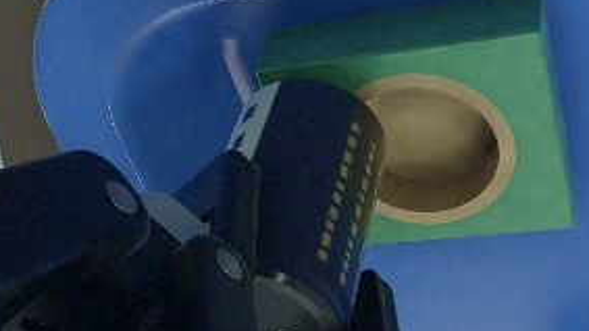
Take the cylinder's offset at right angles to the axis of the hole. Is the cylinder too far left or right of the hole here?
left

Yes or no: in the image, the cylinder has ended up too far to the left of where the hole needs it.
Yes
